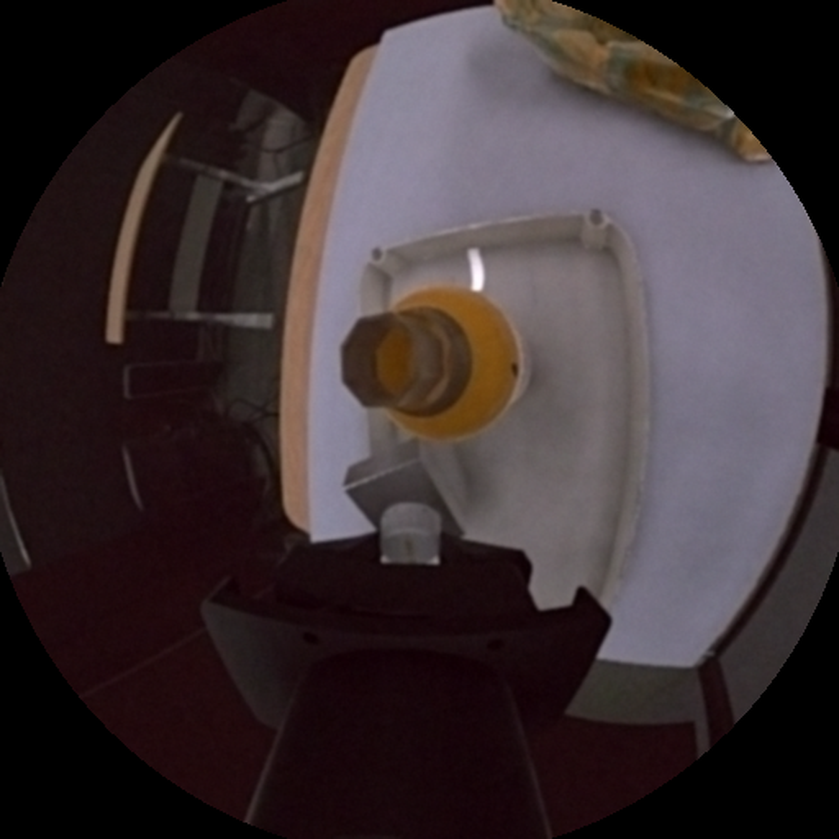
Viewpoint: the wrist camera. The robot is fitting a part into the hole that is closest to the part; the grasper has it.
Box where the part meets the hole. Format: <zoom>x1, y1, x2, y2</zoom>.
<zoom>330, 400, 510, 580</zoom>
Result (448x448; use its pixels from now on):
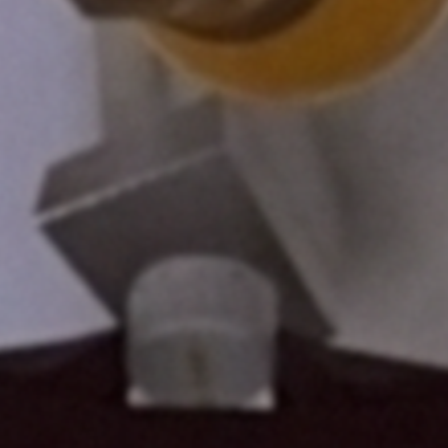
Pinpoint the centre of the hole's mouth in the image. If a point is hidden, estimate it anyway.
(207, 302)
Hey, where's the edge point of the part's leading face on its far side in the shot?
(203, 349)
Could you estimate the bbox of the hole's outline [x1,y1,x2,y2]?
[136, 251, 277, 346]
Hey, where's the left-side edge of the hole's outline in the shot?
(136, 301)
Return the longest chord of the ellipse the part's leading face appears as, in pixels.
143
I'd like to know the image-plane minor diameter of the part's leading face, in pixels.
96
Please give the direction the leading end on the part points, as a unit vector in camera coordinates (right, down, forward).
[0.00, -0.46, 0.89]
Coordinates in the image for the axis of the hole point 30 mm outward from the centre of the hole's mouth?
(208, 393)
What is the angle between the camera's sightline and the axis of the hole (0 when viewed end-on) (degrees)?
47
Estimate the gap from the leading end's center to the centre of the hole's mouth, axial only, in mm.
22.4
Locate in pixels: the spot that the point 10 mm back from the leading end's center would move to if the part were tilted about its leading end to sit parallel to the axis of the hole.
(202, 339)
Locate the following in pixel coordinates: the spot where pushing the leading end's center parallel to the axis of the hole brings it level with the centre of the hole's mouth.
(202, 237)
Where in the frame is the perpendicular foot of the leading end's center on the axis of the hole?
(207, 368)
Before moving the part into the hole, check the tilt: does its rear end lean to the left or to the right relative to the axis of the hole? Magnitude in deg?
1 deg left
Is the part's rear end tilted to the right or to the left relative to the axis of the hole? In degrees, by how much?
1 deg left
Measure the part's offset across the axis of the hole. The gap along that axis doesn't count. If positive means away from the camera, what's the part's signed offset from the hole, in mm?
-22.9 mm
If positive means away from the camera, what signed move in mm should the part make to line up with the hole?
+22.9 mm
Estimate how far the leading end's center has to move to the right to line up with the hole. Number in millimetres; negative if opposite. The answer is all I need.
+1.1
